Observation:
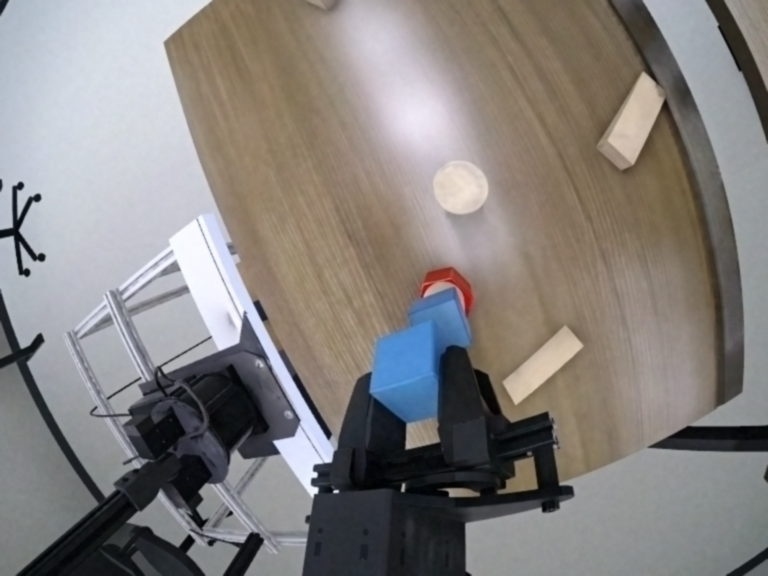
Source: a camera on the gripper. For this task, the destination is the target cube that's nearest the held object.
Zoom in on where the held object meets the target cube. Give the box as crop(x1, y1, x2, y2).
crop(320, 200, 540, 420)
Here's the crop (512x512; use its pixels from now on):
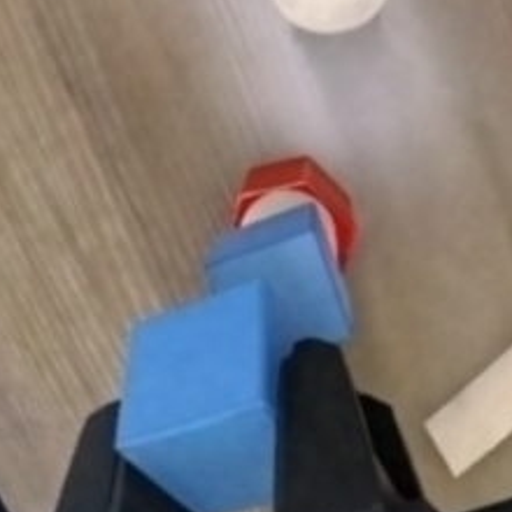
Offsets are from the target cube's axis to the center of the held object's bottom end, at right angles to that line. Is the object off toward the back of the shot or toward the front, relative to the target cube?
Toward the front
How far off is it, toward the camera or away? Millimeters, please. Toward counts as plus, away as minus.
+3 mm
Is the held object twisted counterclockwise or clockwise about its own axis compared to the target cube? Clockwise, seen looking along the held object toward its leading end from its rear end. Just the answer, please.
counterclockwise
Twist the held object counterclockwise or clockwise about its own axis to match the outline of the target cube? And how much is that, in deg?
clockwise, 7°
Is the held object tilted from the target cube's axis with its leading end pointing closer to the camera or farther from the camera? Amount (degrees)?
closer, 26°
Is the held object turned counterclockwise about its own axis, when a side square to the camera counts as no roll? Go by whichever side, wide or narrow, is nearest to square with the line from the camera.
yes
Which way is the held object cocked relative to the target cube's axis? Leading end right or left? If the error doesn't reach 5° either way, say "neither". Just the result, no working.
left
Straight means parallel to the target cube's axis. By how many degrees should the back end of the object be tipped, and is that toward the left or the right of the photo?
8°, toward the left.
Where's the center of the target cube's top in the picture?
(278, 303)
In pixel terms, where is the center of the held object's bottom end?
(233, 345)
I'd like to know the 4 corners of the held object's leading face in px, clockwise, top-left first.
(127, 323), (265, 271), (335, 364), (207, 405)
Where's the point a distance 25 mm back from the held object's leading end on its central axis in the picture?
(231, 453)
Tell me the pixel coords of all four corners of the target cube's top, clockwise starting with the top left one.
(200, 267), (314, 227), (354, 338), (244, 373)
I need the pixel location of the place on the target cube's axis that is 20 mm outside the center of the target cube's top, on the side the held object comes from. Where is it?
(274, 337)
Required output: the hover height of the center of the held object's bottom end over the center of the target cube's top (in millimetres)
33 mm
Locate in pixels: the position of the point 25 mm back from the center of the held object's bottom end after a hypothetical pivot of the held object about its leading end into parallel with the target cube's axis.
(219, 405)
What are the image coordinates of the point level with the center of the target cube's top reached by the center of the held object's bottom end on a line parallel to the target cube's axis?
(247, 287)
